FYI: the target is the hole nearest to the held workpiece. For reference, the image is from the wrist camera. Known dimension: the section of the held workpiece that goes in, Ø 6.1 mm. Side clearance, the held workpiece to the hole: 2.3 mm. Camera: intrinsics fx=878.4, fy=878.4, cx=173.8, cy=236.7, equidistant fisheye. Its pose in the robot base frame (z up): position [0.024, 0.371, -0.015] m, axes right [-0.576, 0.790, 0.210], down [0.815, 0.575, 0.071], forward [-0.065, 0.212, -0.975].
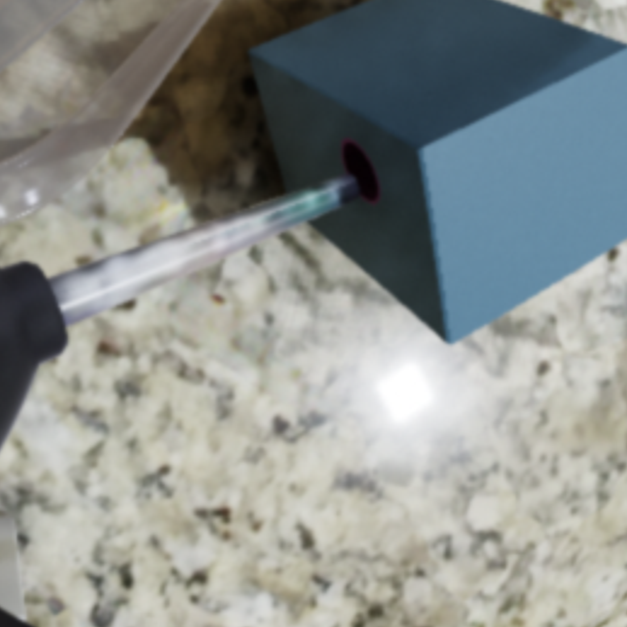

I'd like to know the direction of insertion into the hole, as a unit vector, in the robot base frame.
[-0.87, 0.50, 0.00]
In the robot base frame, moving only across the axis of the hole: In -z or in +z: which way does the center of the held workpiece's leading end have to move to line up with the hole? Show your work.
Move down in the image ≈ -1.6 mm, along [0.49, 0.85, 0.18]
Move away from the camera ≈ -1.8 mm, along [0.09, 0.16, -0.98]
z: -1.6 × 0.18 + -1.8 × -0.98 = 1.5 mm
=> +z
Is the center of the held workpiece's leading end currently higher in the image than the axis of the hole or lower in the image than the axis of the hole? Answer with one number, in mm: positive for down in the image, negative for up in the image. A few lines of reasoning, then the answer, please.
Leading end at (356, 184), hole at (360, 171)
Gap along the axis ≈ 0.9 mm
Pushed straight in, it lands at (360, 182)
Its miss has a component of 9.9 px down in the image
Scale that way ≈ 6.0 px/mm
Offset = 9.9 / 6.0 = 1.6 mm
=> 1.6
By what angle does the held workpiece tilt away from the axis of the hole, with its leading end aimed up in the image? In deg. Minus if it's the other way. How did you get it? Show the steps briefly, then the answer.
Leading end at (356, 184)
50 mm back along its center line: (81, 293)
If it were straight, that would be at (83, 315)
The difference has a component of 19.9 px up in the image
At about 6.59 px/mm, that's 19.9 / 6.59 = 3.0 mm
Its rear end leans asin(3.0 / 50) = 3° that way, so its leading end points down in the image
=> -3
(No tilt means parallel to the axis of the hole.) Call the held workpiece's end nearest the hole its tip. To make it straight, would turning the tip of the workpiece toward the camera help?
Yes
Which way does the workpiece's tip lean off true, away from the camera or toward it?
Away
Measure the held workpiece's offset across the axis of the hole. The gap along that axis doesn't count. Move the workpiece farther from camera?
No
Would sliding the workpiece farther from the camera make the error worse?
Yes
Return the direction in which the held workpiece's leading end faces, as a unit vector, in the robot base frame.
[-0.81, 0.57, -0.15]
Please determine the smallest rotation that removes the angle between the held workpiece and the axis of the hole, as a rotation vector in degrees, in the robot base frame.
[4, 8, 5]
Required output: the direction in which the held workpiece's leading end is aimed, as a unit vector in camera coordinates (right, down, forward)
[0.88, -0.34, 0.32]
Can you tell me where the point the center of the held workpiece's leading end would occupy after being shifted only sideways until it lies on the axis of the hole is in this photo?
(355, 173)
